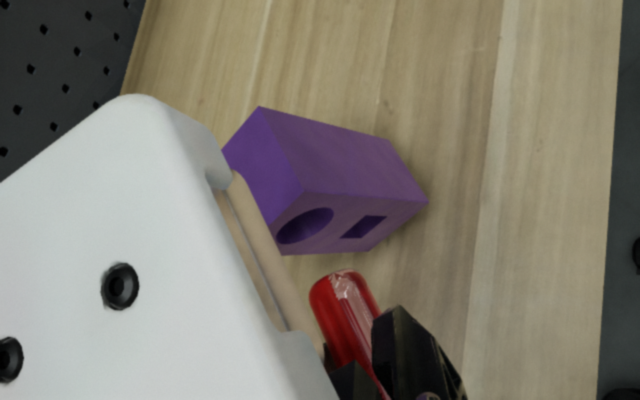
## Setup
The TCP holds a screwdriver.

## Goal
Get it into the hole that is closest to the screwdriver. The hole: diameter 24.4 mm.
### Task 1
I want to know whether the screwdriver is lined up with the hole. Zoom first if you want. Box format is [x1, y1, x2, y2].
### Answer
[190, 160, 430, 400]
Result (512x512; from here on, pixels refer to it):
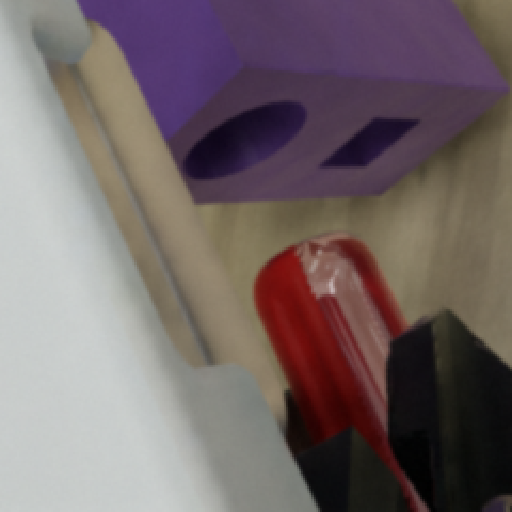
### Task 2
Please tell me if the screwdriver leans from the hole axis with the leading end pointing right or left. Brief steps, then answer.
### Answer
Leading end at (302, 252)
30 mm back along its center line: (378, 418)
If it were straight, that would be at (386, 414)
The difference has a component of 8.9 px left
At about 6.31 px/mm, that's 8.9 / 6.31 = 1.4 mm
Its back end leans asin(1.4 / 30) = 3° that way, so its leading end points right
Answer: Right
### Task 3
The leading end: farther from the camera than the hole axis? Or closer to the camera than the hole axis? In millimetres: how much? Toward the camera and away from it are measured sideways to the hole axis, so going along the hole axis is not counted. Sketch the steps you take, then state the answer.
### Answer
Leading end at (302, 252), hole at (245, 141)
Gap along the axis ≈ 22.8 mm
Pushed straight in, it lands at (244, 142)
Its miss has a component of 0.1 px farther from the camera
Scale that way ≈ 2.13 px/mm
Offset = 0.1 / 2.13 = 0.0 mm
Answer: 0.0 mm
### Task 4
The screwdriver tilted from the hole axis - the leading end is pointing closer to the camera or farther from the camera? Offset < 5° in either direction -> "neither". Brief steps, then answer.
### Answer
If it were straight, the screwdriver would be seen about 74° from end-on
It's seen about 73° from end-on
Its back end leans 74 - 73 = 1° closer to the camera, so its leading end points farther from the camera
Answer: neither
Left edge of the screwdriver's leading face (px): (252, 275)
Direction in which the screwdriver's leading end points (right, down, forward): [-0.39, -0.81, 0.43]
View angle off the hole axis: 68°
